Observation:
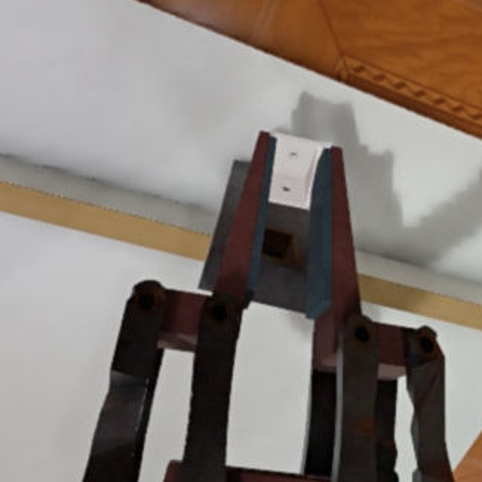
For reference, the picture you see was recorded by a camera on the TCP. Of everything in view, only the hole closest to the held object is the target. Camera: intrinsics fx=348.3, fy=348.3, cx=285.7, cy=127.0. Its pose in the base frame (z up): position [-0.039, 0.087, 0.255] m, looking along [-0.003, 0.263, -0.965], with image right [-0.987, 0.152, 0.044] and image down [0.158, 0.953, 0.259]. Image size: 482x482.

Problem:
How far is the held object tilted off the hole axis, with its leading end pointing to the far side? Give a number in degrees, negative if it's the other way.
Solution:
+26
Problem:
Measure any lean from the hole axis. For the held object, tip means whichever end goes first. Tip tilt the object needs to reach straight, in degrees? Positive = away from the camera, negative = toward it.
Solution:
-26°
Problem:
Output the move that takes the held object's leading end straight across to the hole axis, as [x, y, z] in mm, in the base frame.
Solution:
[-1.7, 0.9, 0.1]
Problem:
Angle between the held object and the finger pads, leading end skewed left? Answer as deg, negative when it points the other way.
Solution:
0
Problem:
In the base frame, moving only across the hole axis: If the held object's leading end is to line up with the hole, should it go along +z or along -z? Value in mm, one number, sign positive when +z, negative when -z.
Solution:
+0.1
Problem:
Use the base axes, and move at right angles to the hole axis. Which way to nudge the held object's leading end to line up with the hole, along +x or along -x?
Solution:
-x
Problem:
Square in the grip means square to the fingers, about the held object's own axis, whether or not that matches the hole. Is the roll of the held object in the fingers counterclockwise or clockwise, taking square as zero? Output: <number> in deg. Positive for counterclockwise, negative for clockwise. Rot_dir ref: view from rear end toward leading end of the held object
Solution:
0
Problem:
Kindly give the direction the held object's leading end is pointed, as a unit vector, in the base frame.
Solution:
[0.34, 0.83, -0.43]
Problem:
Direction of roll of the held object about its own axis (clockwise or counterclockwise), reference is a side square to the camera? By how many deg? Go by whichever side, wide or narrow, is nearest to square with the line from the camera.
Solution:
12° counterclockwise
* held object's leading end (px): [285, 187]
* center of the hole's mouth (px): [270, 241]
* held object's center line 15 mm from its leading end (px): [293, 164]
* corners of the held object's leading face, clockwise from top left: [265, 166], [308, 175], [308, 209], [260, 199]
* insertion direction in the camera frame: [-0.31, 0.92, 0.23]
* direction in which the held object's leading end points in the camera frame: [-0.23, 0.74, 0.64]
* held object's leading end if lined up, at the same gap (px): [289, 188]
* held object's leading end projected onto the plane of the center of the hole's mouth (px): [266, 240]
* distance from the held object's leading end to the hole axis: 1.9 mm
